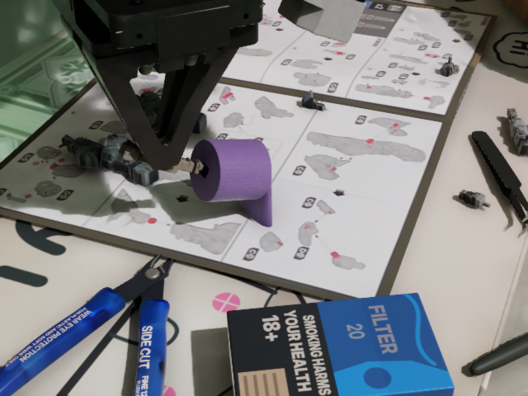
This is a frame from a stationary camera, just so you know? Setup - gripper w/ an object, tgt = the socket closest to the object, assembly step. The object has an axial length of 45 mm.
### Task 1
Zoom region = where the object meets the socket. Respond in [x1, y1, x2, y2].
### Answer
[150, 120, 250, 220]
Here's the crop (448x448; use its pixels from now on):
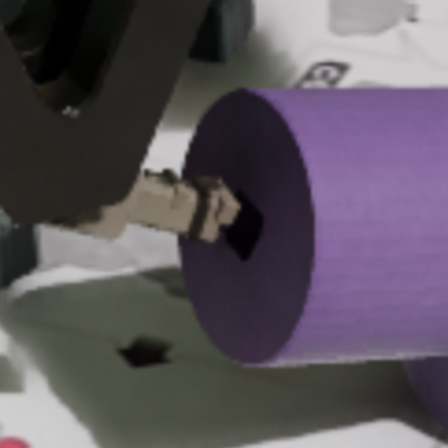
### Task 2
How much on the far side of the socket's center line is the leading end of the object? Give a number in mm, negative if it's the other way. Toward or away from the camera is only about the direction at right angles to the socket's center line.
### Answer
1.9
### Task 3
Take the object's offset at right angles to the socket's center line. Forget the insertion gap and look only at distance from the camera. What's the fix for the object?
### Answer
Move it toward the camera.
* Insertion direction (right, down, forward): [0.83, -0.05, 0.56]
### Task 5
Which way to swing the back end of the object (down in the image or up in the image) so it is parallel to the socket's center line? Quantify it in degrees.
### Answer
Down, 13°
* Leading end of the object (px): (219, 215)
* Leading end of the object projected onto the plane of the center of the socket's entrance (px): (235, 214)
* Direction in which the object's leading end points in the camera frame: [0.78, 0.18, 0.60]
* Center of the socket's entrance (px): (243, 228)
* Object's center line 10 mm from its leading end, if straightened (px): (143, 217)
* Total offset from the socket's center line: 2.5 mm
